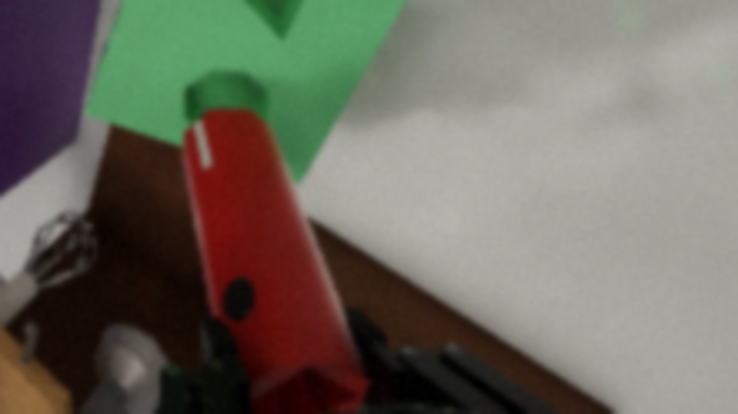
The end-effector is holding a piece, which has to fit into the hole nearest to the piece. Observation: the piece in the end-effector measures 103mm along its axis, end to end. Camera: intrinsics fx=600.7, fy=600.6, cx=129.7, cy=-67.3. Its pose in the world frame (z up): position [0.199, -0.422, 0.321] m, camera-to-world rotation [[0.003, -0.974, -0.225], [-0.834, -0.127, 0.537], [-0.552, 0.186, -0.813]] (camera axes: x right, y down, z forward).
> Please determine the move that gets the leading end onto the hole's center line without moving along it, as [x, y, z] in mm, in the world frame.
[-4.7, -3.0, -2.4]

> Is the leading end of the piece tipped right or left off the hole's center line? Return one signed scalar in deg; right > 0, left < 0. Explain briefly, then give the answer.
Leading end at (218, 114)
50 mm back along its center line: (249, 221)
If it were straight, that would be at (221, 214)
The difference has a component of 27.6 px right
At about 3.05 px/mm, that's 27.6 / 3.05 = 9.0 mm
Its rear end leans asin(9.0 / 50) = 10° that way, so its leading end points left
So: -10

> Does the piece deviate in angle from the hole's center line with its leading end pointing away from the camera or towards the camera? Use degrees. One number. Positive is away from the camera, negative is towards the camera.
-5

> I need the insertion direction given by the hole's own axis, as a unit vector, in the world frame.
[0.17, 0.44, -0.88]

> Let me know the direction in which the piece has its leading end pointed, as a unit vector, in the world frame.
[0.23, 0.60, -0.77]

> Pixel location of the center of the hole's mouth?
(226, 106)

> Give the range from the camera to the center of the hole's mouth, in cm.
27.1 cm

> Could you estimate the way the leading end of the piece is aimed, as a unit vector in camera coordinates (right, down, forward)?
[-0.07, -0.44, 0.89]

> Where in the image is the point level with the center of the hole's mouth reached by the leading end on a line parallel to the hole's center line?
(218, 96)
